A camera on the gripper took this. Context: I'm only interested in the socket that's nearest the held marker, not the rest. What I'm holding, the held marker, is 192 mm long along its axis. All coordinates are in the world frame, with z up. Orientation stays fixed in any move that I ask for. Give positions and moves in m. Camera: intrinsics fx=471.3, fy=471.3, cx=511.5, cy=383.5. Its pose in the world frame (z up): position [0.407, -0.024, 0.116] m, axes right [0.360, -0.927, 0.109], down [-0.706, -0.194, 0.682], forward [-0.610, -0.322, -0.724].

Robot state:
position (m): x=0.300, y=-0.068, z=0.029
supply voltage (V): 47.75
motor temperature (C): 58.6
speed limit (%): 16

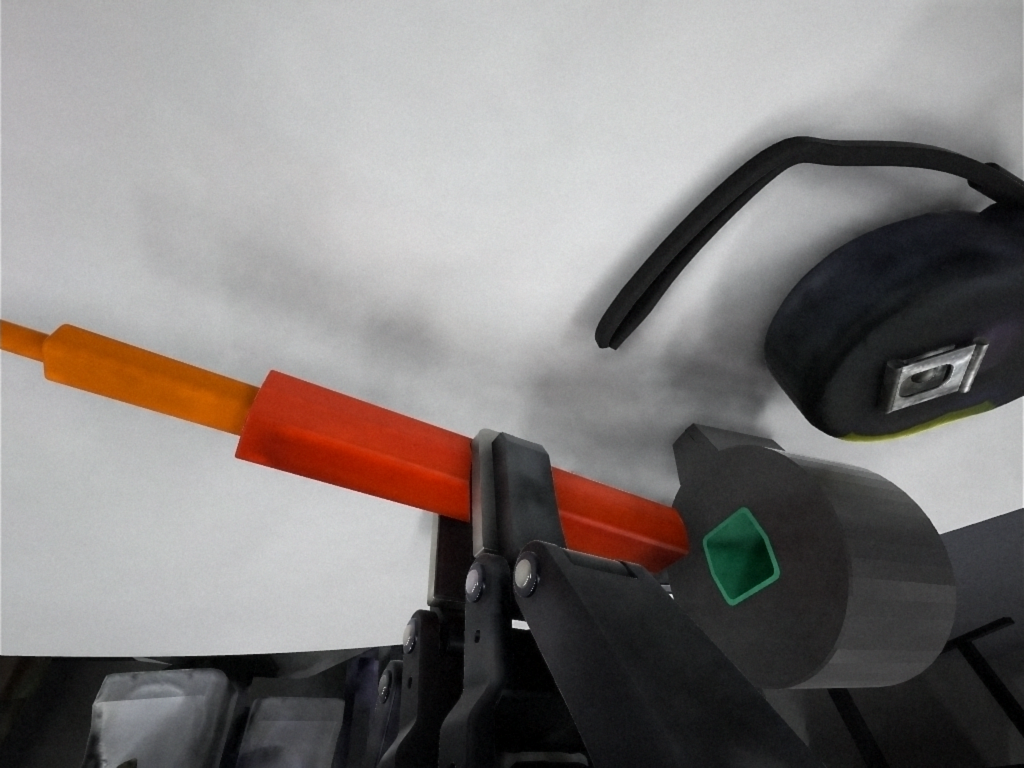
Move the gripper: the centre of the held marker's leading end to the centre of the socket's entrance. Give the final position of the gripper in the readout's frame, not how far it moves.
x=0.310, y=-0.086, z=0.038

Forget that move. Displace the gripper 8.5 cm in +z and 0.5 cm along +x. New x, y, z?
x=0.305, y=-0.068, z=0.114
